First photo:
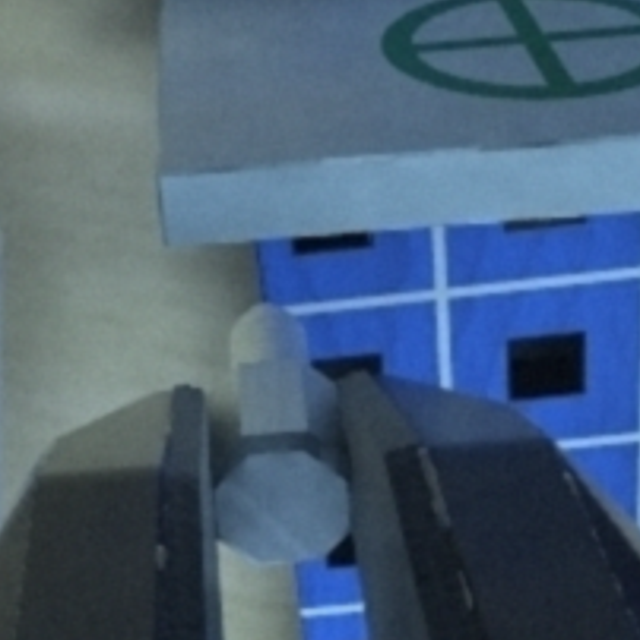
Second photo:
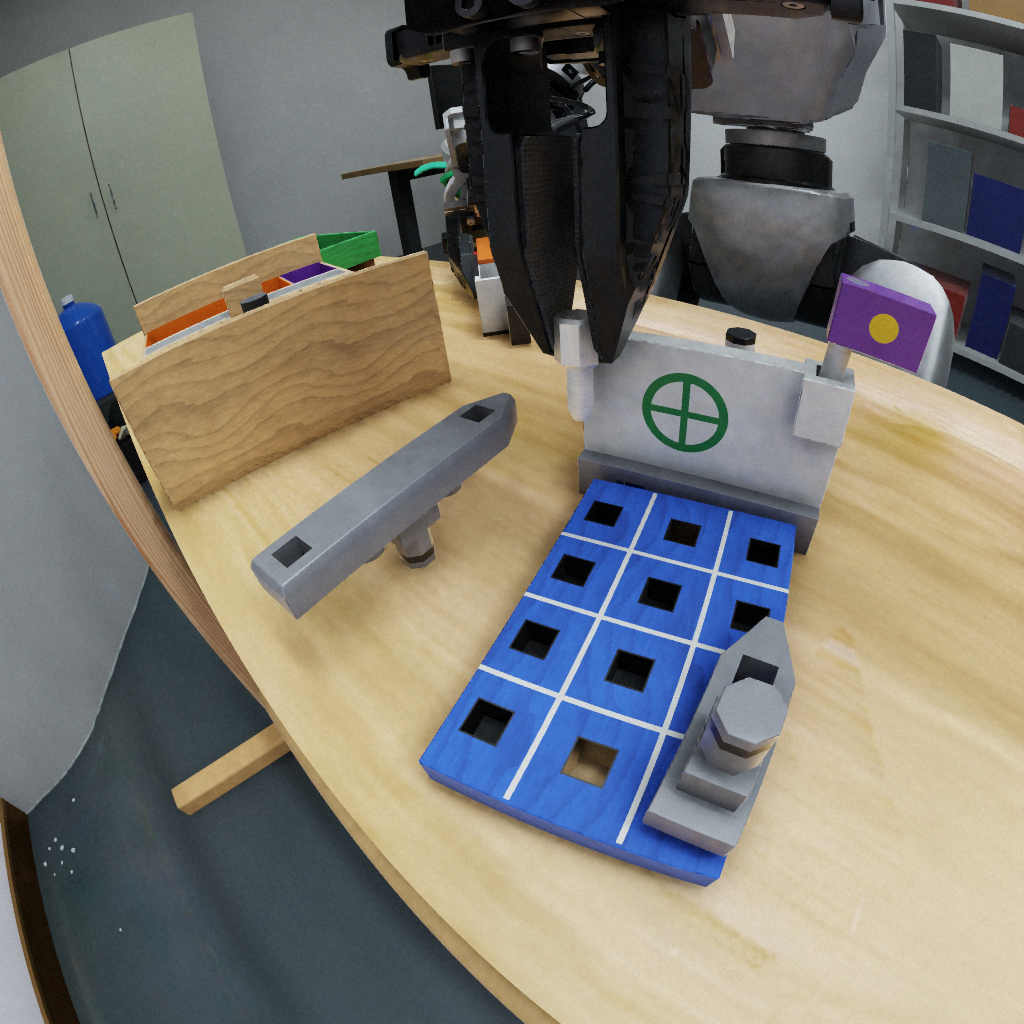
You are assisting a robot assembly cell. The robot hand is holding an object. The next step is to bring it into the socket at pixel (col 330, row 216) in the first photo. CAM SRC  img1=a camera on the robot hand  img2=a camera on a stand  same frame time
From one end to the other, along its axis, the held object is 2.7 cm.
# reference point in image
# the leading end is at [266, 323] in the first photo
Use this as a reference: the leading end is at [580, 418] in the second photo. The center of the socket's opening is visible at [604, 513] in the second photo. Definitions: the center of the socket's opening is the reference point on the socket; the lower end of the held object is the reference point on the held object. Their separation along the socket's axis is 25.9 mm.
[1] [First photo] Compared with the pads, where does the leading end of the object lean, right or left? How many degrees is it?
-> 2° right
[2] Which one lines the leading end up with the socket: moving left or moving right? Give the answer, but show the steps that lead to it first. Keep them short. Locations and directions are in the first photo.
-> Leading end at [266, 323], socket at [330, 216]
Gap along the axis ≈ 25.9 mm
Pushed straight in, it lands at [252, 187]
Its miss has a component of 72.5 px left
Scale that way ≈ 9.75 px/mm
Offset = 72.5 / 9.75 = 7.4 mm
Answer: right
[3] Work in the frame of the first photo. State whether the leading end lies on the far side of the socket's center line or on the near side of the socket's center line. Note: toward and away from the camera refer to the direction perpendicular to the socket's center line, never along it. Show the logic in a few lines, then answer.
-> The first photo: leading end at [266, 323], socket at [330, 216]
The second photo: leading end at [580, 418], socket at [604, 513]
Let g be the gap along the axis, d the offset away from the first photo's camera, and s the offset to the right in the first photo
s ≈ -7.4 mm
In the first photo it looks 8.0 mm out along the axis: 0.48 g + 0.87 d + 0.05 s = 8.0
In the second photo it looks 23.8 mm out along the axis: 0.75 g - 0.63 d - 0.19 s = 23.8
Solving: g = 25.9 mm, d = -4.7 mm
Answer: near side
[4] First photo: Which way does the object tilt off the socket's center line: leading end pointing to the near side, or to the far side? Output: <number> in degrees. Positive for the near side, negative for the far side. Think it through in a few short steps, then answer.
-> Leading end at [266, 323]
20 mm back along its center line: [277, 451]
If it were straight, that would be at [282, 468]
The difference has a component of 17.0 px to the near side
At about 10.78 px/mm, that's 17.0 / 10.78 = 1.6 mm
Its rear end leans asin(1.6 / 20) = 5° that way, so its leading end points to the far side
Answer: -5
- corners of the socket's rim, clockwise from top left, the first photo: [288, 187], [365, 178], [370, 244], [295, 253]
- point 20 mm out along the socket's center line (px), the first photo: [351, 319]
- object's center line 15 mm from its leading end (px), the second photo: [579, 362]
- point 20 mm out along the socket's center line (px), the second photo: [604, 452]
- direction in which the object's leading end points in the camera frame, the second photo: [0.08, 0.80, 0.59]
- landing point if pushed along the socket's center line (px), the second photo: [583, 497]
